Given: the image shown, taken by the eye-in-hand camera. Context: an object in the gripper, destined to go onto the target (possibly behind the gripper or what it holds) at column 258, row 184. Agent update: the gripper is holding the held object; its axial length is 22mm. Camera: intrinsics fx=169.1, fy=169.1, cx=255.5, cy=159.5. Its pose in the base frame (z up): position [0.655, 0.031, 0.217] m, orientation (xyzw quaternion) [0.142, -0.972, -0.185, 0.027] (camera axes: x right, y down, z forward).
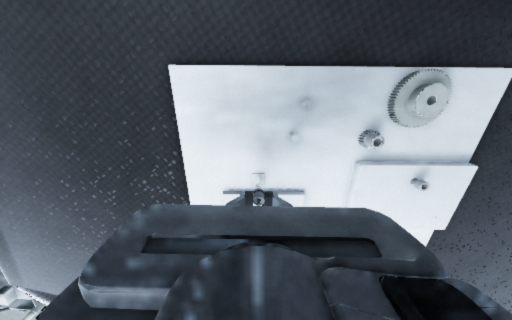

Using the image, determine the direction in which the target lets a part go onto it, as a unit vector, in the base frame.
[0.00, 0.00, -1.00]

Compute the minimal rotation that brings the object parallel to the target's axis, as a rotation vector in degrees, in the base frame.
[4, 0, 0]
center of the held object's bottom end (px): (258,193)
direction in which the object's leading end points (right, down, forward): [0.02, -0.43, 0.90]
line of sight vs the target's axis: 30°

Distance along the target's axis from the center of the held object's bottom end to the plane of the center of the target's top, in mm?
Hard to tell from this far: roughly 10 to 33 mm. A closer look would settle it.
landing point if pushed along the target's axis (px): (258,185)
